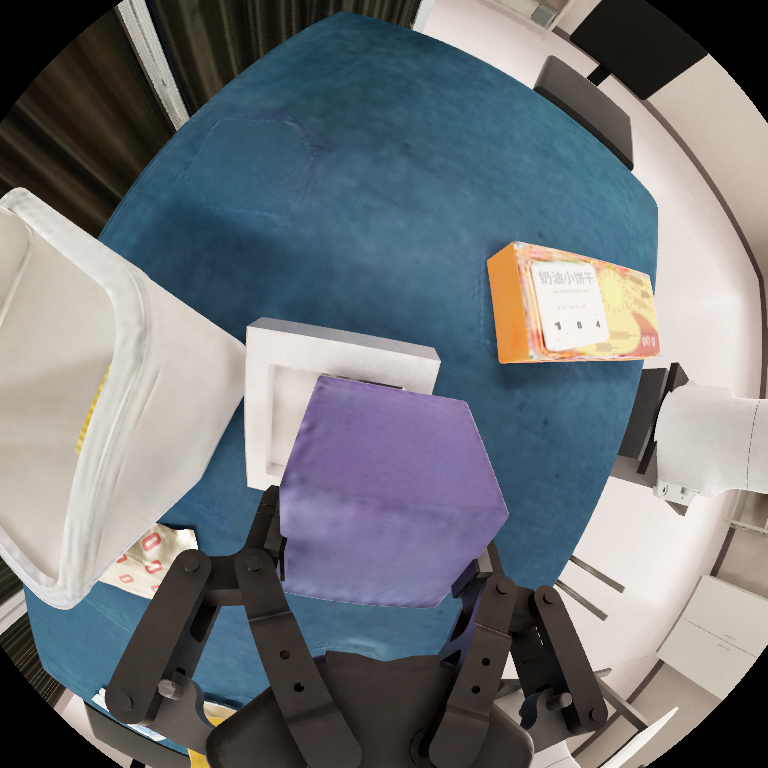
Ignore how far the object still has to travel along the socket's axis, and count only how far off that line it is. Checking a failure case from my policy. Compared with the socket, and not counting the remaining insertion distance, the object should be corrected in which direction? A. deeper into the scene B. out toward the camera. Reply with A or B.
A
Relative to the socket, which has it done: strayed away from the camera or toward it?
toward
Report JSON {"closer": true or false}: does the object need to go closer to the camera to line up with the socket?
{"closer": false}
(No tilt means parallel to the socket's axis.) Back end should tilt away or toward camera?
toward
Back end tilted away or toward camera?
away
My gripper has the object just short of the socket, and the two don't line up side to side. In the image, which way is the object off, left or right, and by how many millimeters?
Right, 28 mm
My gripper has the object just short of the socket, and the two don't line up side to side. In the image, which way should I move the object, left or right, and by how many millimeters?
Left, 28 mm
